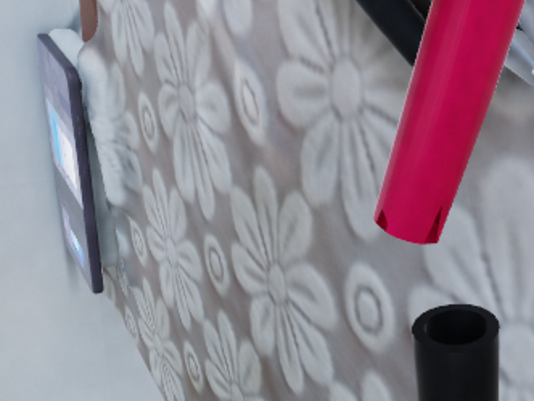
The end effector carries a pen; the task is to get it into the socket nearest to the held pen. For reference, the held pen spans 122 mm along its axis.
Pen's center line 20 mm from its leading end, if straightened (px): [395, 12]
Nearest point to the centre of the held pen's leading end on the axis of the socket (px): [453, 213]
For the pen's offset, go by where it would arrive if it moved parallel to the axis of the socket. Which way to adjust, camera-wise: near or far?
Far.
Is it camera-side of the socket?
Yes.
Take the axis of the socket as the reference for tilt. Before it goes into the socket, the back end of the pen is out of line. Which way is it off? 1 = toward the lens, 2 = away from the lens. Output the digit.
1
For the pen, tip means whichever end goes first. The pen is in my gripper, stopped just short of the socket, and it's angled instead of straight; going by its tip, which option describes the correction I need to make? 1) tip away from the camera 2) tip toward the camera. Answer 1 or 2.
2
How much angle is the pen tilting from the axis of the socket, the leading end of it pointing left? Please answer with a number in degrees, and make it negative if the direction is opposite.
19
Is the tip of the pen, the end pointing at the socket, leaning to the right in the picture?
No
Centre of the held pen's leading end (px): [409, 225]
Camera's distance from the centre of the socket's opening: 7.5 cm
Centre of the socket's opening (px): [456, 326]
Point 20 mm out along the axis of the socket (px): [451, 157]
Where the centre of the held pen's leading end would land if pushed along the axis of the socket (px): [417, 340]
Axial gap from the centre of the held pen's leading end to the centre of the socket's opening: 13.9 mm
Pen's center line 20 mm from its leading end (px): [472, 24]
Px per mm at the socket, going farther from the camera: 4.5
